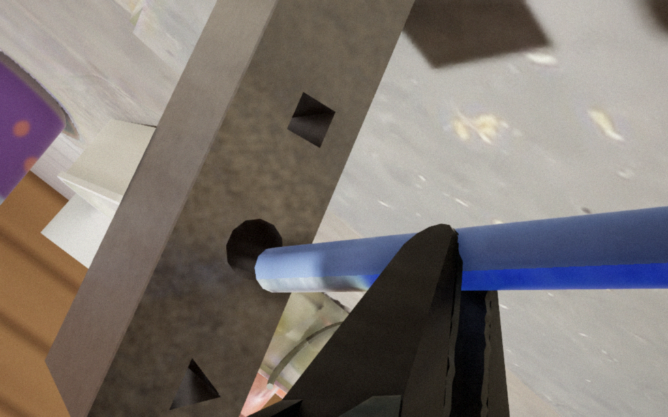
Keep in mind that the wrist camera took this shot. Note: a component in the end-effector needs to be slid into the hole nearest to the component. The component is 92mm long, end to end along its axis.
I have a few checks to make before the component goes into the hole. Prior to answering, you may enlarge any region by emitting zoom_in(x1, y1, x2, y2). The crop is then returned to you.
zoom_in(150, 150, 380, 380)
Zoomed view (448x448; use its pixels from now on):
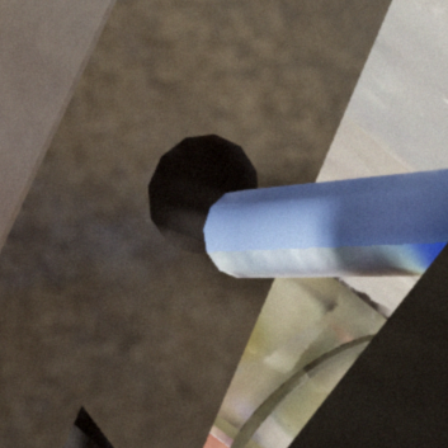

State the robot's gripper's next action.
Swing the component's back end 12° down in the image and 5° towards the camera, pivoting on its leading end. Shift the component 2.7 mm up in the image. Then guide it straight in.
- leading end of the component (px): (241, 233)
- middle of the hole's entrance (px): (204, 194)
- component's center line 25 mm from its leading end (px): (412, 223)
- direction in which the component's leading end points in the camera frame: [-0.62, 0.11, 0.78]
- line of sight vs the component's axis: 33°
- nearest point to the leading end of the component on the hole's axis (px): (240, 204)
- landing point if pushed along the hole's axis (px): (205, 221)
